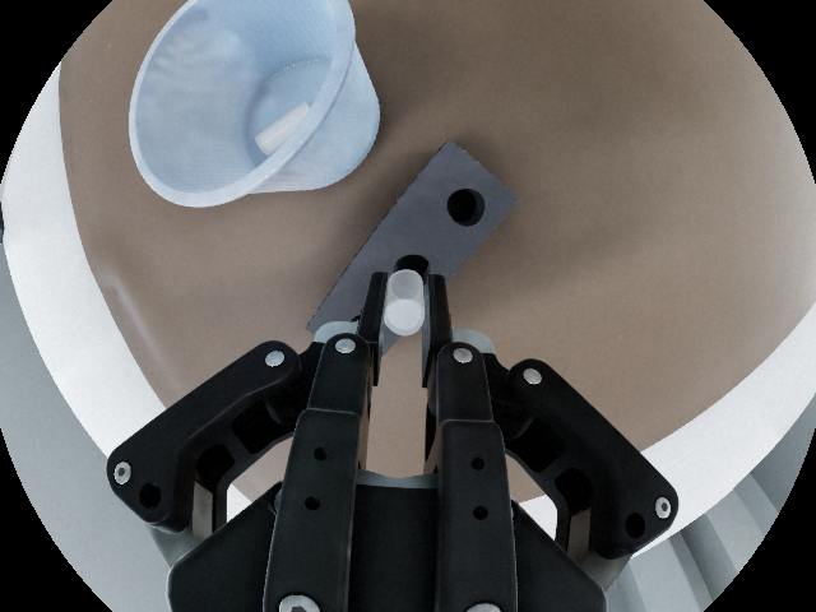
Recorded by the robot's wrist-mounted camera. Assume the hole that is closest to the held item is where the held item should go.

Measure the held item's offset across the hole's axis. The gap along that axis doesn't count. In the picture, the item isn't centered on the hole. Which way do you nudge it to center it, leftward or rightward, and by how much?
Rightward, 2.6 mm
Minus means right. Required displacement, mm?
-2.6 mm
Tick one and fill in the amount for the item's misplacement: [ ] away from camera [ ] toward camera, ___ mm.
Away from camera, 4.1 mm
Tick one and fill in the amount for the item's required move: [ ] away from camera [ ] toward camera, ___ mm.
Toward camera, 4.1 mm
